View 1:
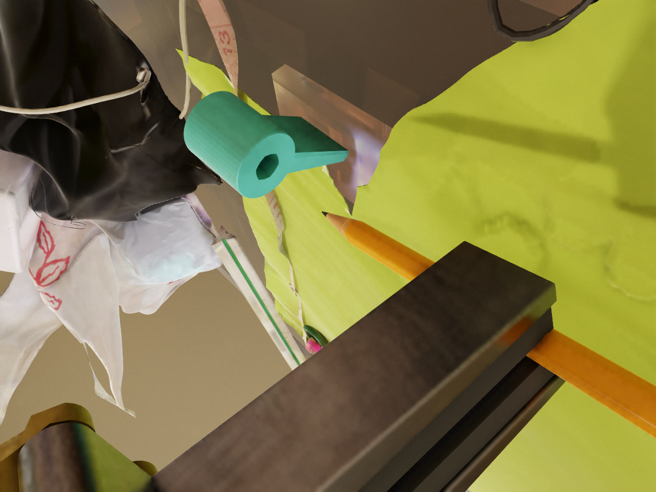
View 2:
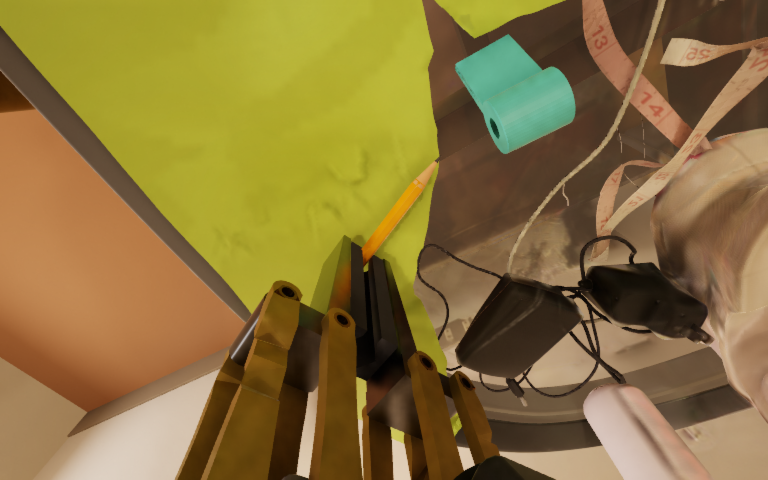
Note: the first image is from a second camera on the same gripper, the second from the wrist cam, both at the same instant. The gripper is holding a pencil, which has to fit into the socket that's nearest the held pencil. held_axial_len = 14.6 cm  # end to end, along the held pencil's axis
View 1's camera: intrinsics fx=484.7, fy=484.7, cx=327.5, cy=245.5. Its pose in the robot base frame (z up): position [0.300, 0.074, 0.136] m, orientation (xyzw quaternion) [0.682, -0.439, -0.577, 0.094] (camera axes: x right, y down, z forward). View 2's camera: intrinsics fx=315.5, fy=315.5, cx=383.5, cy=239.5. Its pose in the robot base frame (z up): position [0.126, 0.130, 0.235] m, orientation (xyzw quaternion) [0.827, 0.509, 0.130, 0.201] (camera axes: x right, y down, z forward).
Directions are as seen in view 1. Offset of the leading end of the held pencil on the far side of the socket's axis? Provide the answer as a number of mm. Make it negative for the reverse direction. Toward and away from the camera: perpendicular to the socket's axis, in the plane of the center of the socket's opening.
-0.1

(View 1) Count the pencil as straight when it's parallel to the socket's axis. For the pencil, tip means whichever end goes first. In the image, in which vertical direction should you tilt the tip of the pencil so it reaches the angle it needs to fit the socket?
Up

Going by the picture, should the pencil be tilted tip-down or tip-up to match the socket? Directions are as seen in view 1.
tip-up

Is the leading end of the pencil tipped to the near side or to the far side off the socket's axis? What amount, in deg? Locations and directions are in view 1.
far side, 26.6°
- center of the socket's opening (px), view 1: [267, 166]
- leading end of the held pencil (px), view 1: [322, 212]
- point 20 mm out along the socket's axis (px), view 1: [307, 198]
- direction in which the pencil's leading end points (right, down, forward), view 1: [-0.53, -0.37, 0.76]
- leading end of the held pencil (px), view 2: [441, 155]
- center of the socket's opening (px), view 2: [494, 128]
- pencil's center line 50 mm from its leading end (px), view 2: [380, 234]
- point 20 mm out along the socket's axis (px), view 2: [454, 148]
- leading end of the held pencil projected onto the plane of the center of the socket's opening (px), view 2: [494, 128]
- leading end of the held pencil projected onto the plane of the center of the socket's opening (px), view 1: [266, 167]
